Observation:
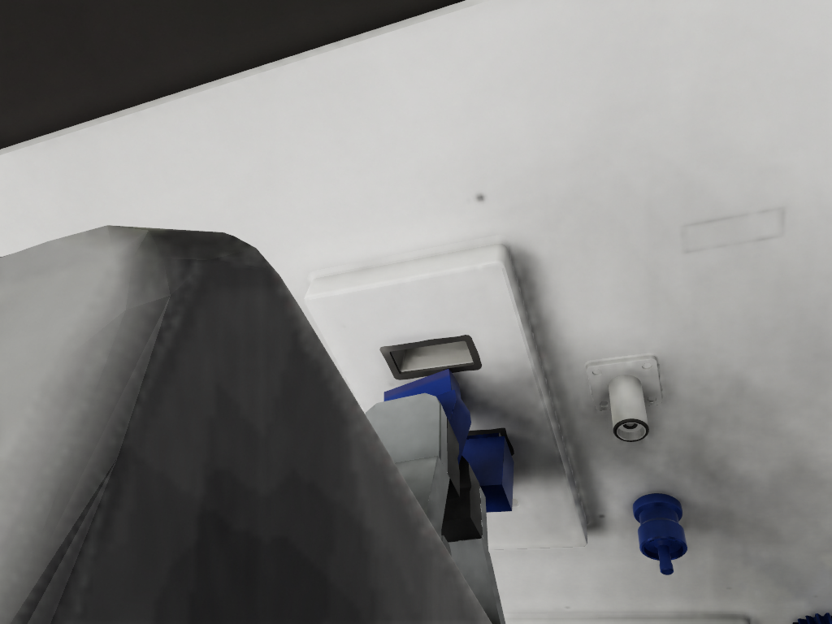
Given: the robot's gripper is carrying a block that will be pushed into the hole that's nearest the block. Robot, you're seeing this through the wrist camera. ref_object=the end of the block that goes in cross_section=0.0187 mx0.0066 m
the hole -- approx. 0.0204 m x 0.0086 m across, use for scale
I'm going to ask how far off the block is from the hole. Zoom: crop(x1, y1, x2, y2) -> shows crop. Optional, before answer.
crop(300, 270, 500, 470)
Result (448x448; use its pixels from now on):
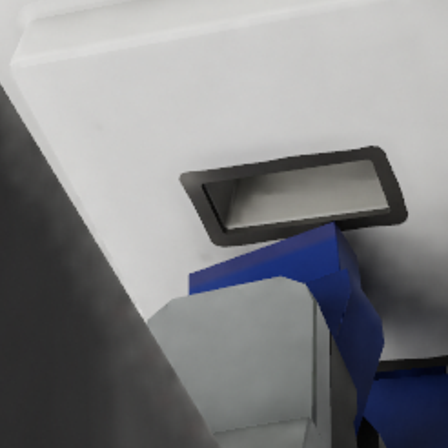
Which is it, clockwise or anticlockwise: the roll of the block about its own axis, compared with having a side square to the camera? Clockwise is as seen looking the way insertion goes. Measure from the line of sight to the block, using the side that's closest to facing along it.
anticlockwise
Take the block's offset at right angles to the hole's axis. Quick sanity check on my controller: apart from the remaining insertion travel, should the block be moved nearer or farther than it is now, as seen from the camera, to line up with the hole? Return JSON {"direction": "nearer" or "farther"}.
{"direction": "nearer"}
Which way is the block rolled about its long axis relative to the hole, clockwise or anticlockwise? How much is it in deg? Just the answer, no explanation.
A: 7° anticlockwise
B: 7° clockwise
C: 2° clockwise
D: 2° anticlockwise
A
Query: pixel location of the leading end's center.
(272, 265)
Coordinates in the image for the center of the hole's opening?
(295, 198)
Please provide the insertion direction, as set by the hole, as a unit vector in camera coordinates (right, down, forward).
[0.15, -0.64, 0.75]
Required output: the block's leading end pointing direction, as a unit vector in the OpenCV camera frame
[-0.04, -0.65, 0.76]
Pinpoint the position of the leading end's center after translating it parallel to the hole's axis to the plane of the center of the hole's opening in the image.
(276, 246)
